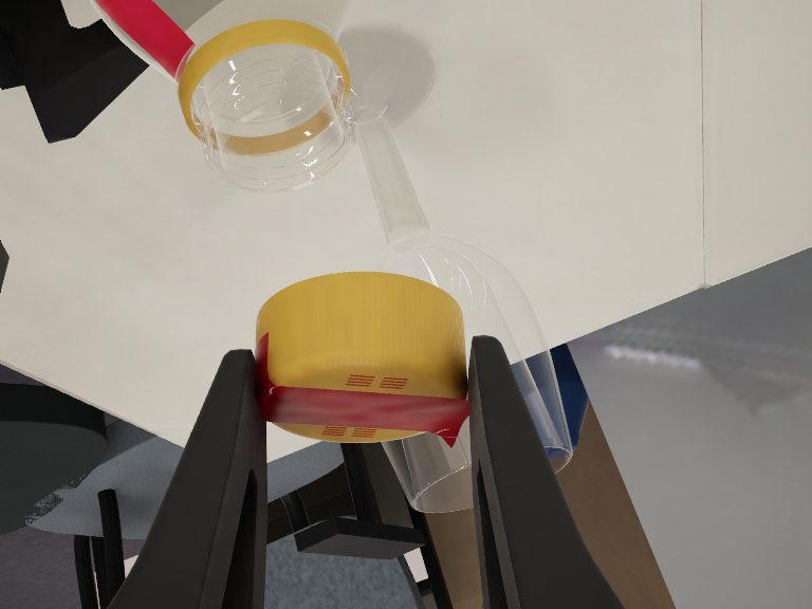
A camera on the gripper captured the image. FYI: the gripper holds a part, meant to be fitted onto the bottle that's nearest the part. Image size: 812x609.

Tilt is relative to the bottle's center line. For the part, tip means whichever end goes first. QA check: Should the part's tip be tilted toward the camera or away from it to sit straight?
The tip should be tilted 2.9° toward the camera.

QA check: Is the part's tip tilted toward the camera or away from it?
The tip is tilted 2.9° away from the camera.

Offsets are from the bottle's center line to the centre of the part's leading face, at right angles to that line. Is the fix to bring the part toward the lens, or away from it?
Away from the lens, 11 mm.

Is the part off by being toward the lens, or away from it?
Toward the lens, 11 mm.

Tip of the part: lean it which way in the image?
Left

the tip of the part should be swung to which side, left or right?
left
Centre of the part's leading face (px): (360, 325)
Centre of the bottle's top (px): (284, 151)
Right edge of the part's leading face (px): (463, 317)
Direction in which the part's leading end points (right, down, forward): [-0.04, -0.87, 0.49]
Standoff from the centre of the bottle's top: 42 mm
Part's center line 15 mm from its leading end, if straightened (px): (388, 420)
